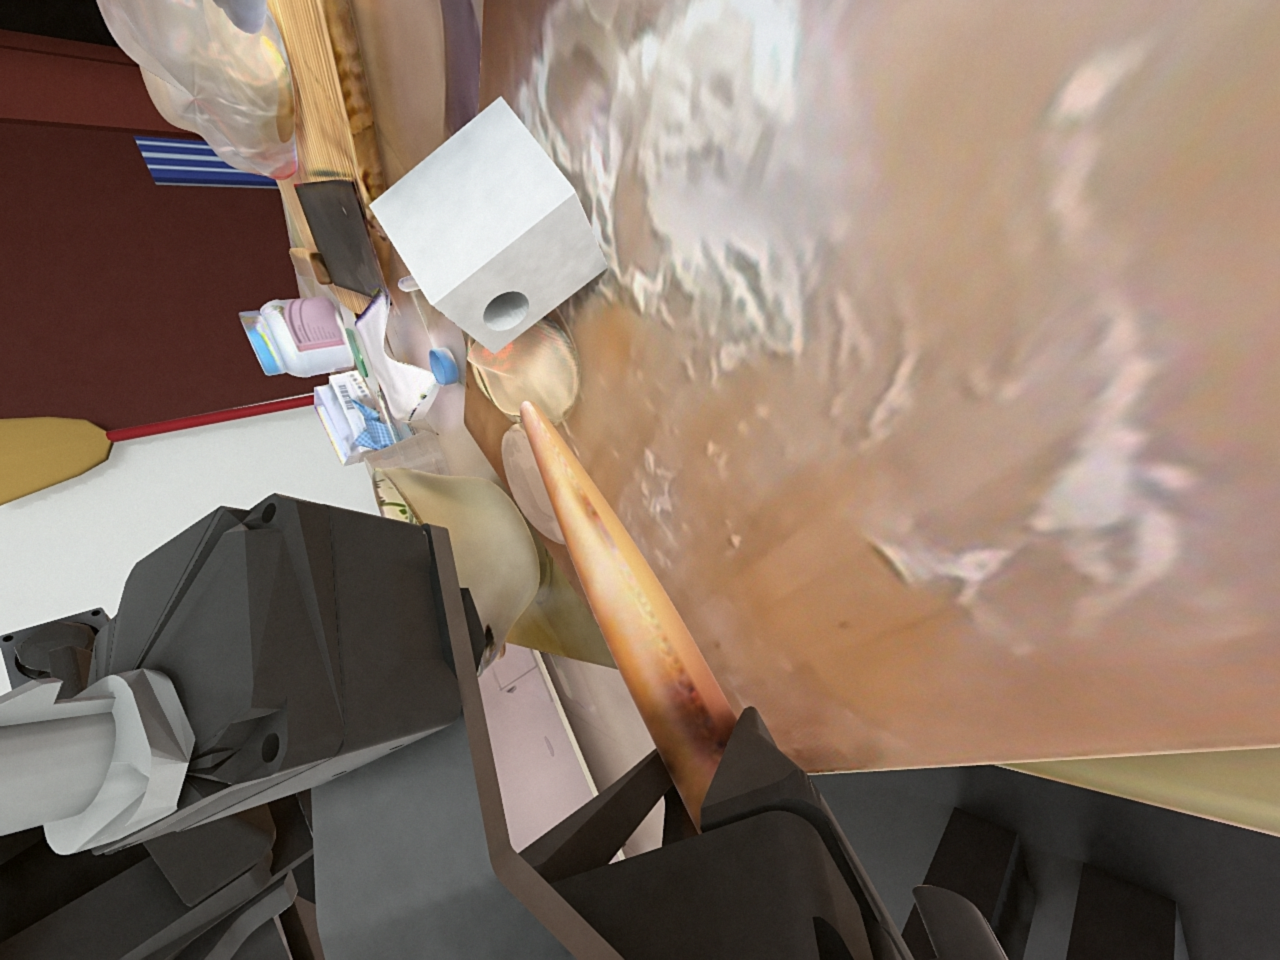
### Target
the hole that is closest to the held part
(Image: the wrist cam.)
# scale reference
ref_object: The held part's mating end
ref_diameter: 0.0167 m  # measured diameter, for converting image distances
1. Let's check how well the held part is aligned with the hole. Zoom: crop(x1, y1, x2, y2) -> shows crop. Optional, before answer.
crop(290, 200, 660, 570)
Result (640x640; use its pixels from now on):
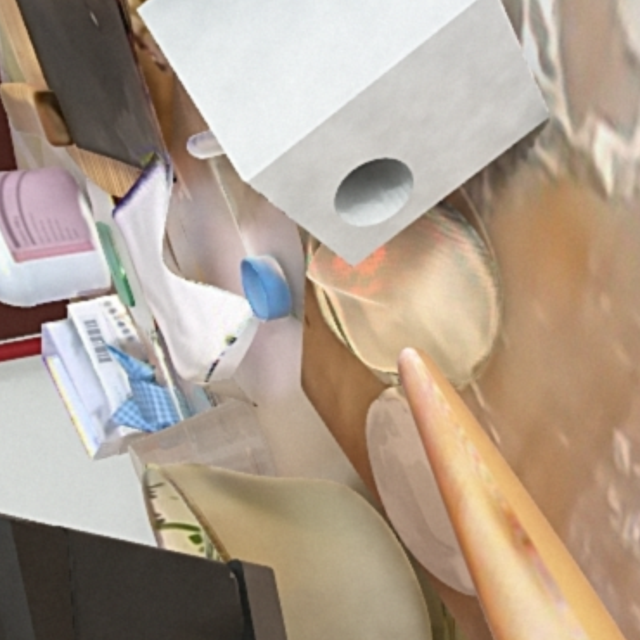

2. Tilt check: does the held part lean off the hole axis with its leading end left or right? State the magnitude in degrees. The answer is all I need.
Right, 5°

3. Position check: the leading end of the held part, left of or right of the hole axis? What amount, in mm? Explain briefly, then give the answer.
Leading end at [407, 350], hole at [374, 193]
Gap along the axis ≈ 34.4 mm
Pushed straight in, it lands at [322, 220]
Its miss has a component of 58.2 px left
Scale that way ≈ 4.96 px/mm
Offset = 58.2 / 4.96 = 11.7 mm
So: Left, 11.7 mm

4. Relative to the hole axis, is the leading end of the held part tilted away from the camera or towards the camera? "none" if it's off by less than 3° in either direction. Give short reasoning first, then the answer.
If it were straight, the held part would be seen about 61° from end-on
It's seen about 71° from end-on
Its tail end leans 71 - 61 = 10° away from the camera, so its leading end points towards the camera
So: Towards

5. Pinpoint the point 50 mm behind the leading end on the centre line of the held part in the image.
[528, 583]

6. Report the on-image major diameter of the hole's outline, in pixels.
86 px

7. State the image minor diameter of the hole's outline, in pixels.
60 px

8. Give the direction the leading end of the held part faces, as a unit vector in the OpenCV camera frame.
[-0.47, -0.88, 0.07]

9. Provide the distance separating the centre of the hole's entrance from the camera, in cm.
17.2 cm

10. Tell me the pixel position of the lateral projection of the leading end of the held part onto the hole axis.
[460, 320]

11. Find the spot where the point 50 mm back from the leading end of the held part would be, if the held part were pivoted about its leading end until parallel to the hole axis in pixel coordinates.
[546, 568]
